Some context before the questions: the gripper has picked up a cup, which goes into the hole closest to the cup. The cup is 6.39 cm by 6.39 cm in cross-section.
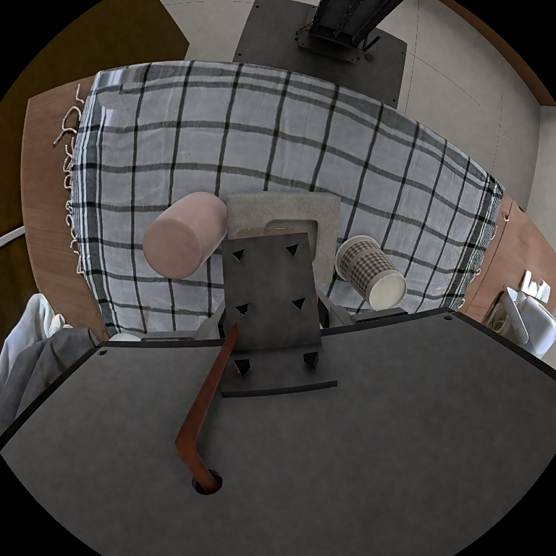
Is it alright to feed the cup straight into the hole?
Not yet. Tilt the cup's tail end 5° to the near side, pivoting on its leading end. Shift the cup 0.0273 m right and 0.0066 m to the far side. Then push it straight in.

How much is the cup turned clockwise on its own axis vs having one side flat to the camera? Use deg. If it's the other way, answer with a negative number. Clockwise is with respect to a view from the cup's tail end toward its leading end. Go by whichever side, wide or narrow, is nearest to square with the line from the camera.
3

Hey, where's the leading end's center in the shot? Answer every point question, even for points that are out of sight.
(268, 257)

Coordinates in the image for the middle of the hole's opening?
(292, 247)

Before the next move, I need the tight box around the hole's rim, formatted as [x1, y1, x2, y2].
[263, 219, 323, 274]

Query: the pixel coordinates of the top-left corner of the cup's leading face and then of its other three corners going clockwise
(233, 228), (301, 225), (298, 282), (239, 284)

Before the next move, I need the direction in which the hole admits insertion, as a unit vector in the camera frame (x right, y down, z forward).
[-0.06, -0.46, 0.88]

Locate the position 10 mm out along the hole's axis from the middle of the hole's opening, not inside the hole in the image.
(293, 250)

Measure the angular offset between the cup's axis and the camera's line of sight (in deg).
28

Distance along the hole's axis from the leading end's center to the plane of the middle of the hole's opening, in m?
Hard to tell from this far: about 0.0060 to 0.0330 m. A closer look would settle it.

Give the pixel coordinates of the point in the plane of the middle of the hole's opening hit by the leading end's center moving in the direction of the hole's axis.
(267, 247)
